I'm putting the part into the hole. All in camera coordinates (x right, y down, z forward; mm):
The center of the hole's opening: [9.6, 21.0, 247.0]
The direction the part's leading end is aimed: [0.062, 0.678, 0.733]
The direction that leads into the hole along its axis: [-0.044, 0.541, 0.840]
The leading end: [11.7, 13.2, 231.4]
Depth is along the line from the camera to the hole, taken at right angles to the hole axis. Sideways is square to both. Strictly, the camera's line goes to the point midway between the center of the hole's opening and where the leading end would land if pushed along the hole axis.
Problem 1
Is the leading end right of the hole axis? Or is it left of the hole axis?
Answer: right

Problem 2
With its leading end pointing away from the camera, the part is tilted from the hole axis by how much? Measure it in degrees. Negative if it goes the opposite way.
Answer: -9

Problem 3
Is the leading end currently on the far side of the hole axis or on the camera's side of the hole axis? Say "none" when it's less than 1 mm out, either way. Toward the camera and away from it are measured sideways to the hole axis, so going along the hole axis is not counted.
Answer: camera's side

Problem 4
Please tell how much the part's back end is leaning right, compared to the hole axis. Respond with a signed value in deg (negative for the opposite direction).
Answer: -8
